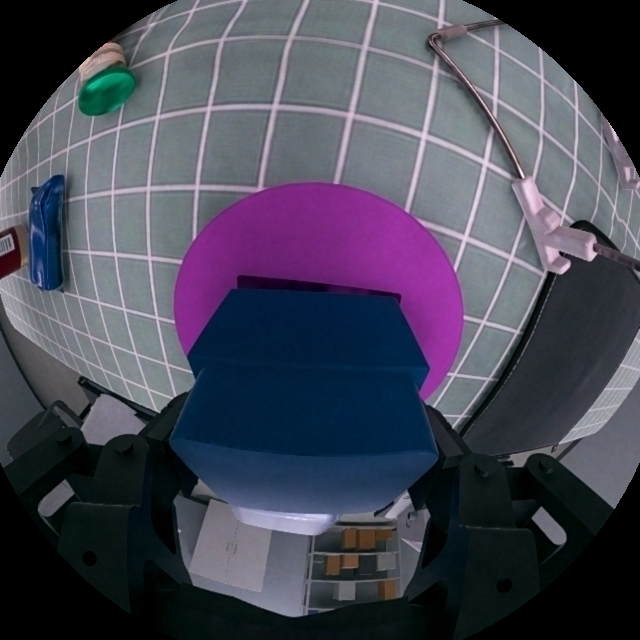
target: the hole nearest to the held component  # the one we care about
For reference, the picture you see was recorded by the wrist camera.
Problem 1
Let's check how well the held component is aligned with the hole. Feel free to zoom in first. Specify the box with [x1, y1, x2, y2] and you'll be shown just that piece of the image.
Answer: [150, 170, 530, 550]
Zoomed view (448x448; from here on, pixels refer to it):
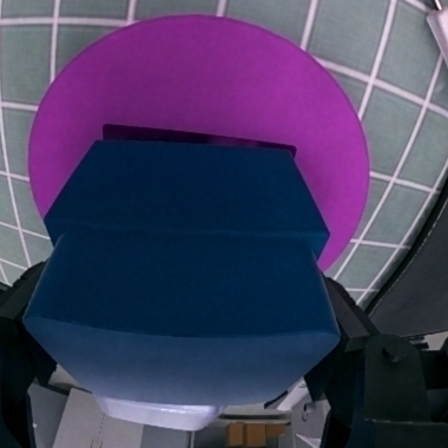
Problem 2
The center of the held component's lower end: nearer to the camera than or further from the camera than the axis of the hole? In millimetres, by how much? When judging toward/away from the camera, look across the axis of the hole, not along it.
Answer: 1.0 mm nearer
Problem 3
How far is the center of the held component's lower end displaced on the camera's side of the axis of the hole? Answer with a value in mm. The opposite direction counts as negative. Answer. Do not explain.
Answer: 1.0
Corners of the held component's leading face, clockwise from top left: (93, 138), (290, 149), (256, 273), (116, 266)
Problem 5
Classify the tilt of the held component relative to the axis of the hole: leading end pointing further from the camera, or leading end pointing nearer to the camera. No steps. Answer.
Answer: Nearer
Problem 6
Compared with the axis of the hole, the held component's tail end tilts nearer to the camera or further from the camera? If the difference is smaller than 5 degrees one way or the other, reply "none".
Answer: none
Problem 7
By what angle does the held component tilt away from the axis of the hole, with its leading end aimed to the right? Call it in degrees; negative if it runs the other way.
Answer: -4
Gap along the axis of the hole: 4.6 mm
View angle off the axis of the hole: 37 degrees
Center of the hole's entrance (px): (190, 214)
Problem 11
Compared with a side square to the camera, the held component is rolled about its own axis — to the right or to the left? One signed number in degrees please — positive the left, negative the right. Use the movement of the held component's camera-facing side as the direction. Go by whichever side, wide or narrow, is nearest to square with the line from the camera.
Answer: 1
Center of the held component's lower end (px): (188, 220)
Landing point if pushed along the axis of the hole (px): (189, 212)
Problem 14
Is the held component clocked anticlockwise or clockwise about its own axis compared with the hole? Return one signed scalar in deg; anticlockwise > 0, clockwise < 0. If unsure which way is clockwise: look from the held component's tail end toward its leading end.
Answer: 2
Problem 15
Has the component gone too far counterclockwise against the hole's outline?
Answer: Yes
